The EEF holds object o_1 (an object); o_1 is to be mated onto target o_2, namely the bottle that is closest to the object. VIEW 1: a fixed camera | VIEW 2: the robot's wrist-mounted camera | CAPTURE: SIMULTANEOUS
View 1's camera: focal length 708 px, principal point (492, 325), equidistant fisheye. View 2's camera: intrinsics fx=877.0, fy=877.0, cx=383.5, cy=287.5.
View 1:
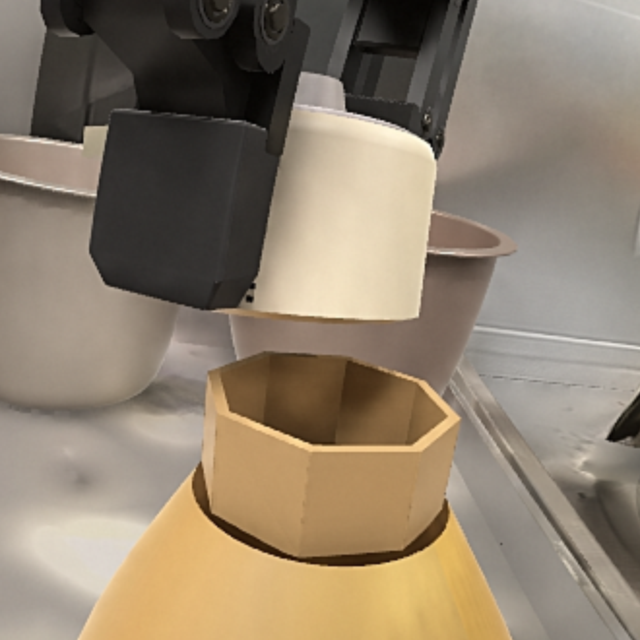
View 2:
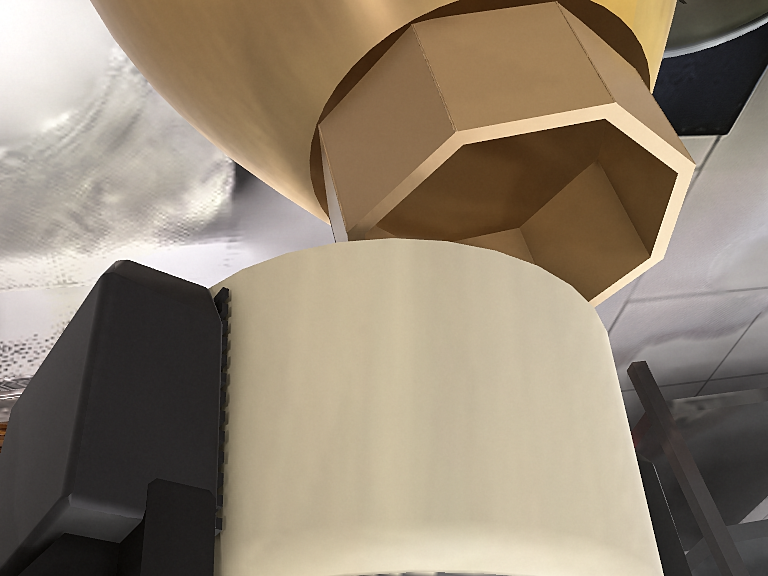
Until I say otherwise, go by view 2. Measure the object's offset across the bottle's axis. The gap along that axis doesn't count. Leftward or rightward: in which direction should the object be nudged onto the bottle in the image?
Rightward

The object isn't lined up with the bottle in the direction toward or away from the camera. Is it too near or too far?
Too far

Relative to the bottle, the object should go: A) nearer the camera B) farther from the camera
A

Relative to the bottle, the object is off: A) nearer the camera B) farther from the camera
B

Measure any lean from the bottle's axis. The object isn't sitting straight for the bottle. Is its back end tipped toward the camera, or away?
Toward

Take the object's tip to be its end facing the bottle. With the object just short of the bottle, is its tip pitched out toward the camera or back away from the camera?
Back away from the camera

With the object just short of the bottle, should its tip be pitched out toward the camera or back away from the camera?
Out toward the camera

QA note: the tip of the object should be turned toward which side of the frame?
Left
